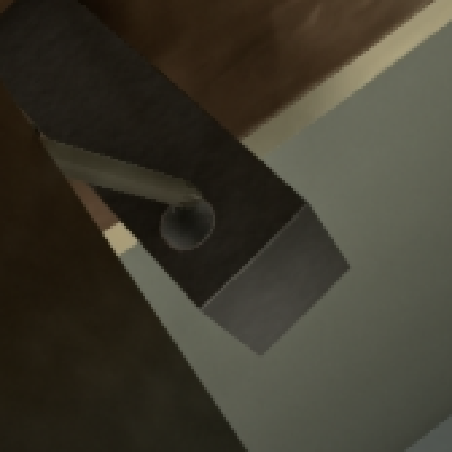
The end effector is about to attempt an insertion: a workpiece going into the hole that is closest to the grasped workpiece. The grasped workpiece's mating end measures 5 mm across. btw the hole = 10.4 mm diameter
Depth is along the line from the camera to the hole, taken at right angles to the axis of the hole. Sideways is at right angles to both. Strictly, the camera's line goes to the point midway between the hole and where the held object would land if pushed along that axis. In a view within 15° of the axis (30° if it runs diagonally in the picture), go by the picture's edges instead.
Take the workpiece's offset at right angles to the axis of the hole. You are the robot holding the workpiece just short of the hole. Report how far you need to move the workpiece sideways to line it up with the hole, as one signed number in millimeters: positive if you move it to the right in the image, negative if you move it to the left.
-5 mm
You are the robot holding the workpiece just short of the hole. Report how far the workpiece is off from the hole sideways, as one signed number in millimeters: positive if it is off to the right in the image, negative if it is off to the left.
+5 mm
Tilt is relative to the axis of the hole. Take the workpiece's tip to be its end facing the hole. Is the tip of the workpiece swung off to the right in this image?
Yes.
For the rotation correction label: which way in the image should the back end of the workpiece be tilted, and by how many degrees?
Right, 18°
